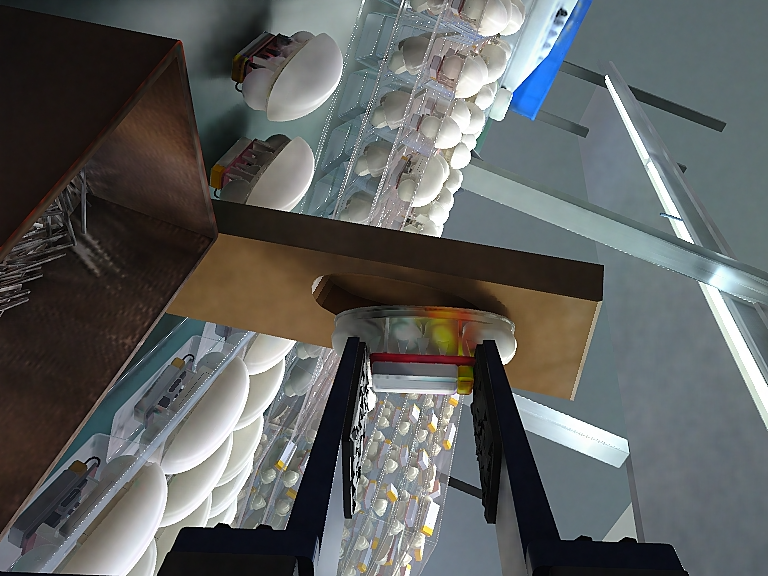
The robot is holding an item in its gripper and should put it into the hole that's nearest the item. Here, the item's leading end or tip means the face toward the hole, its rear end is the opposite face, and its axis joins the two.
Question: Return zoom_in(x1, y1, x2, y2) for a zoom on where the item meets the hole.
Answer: zoom_in(250, 120, 620, 490)
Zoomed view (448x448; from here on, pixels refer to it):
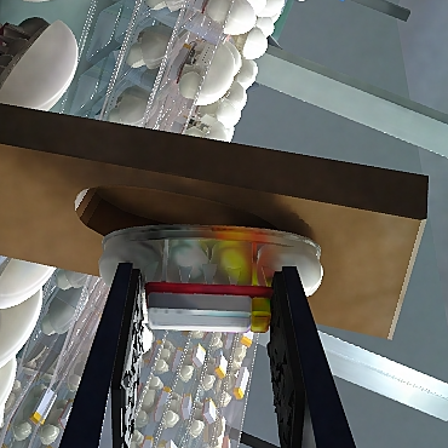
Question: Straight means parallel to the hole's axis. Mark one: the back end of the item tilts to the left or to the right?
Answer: right
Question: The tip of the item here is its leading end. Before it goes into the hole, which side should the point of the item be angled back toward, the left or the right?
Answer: It should be angled back toward the right.
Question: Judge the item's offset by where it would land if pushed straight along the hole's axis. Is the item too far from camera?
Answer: No
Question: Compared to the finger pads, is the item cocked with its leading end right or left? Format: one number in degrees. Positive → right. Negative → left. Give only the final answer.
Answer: 1.3
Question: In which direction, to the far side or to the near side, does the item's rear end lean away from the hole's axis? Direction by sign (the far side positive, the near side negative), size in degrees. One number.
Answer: 9.9
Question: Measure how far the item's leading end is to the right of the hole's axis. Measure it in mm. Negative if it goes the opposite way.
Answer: 11.1
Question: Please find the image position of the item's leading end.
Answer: (210, 248)
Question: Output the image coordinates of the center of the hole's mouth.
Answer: (176, 226)
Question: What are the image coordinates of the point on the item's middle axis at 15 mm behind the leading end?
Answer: (208, 295)
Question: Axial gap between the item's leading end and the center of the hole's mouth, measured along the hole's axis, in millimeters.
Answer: 8.9 mm
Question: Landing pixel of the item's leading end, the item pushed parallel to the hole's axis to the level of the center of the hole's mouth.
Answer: (217, 228)
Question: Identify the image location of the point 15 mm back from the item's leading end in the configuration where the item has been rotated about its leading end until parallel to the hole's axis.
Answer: (196, 285)
